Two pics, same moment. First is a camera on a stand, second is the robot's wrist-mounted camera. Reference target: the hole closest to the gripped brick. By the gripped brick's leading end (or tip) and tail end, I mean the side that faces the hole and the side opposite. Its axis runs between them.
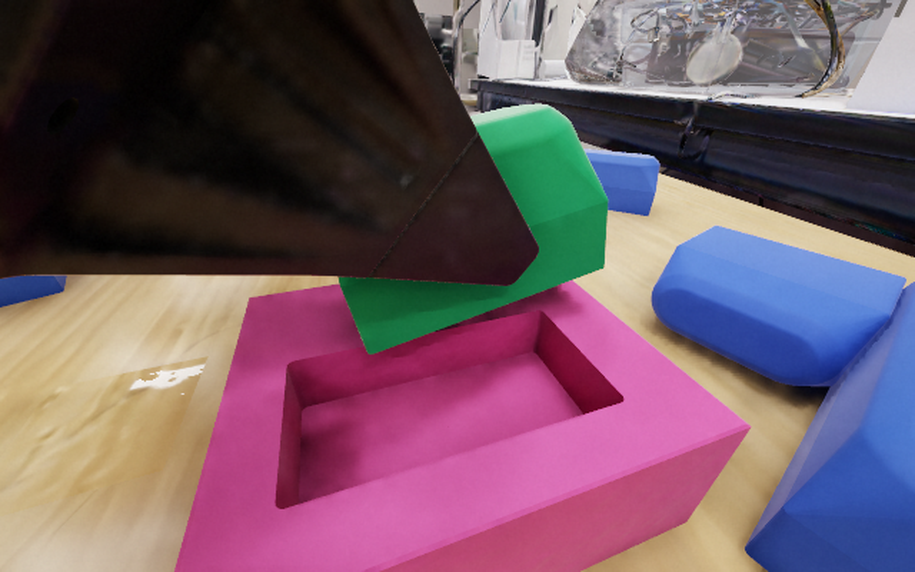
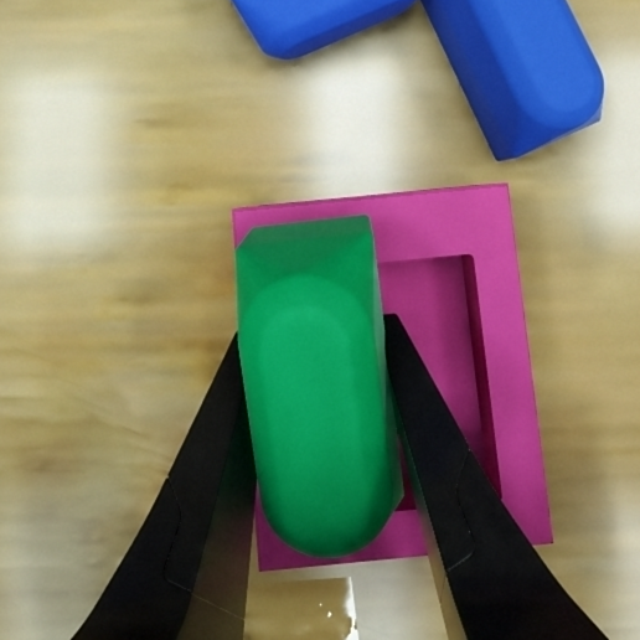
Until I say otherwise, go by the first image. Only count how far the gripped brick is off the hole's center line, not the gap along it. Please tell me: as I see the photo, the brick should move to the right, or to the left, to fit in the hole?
To the left
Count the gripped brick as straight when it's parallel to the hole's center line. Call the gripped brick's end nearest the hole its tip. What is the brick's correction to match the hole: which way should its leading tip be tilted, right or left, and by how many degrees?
Left, 10.2 degrees
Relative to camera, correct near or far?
Near
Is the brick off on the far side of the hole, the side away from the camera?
Yes
